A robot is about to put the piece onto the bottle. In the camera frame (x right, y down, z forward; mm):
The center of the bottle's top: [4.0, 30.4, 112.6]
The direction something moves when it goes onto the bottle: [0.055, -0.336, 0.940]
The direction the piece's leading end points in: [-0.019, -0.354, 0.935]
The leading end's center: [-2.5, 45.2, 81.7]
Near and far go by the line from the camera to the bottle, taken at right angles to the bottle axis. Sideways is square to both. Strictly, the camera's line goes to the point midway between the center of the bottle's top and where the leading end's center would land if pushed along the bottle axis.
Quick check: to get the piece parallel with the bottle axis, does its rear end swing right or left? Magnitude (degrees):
left, 4°
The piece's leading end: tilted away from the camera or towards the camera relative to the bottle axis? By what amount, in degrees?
towards, 1°
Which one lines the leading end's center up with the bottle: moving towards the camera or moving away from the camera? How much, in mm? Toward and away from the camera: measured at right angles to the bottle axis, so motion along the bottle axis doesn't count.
towards, 4 mm
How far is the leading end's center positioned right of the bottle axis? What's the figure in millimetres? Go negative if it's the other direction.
-4
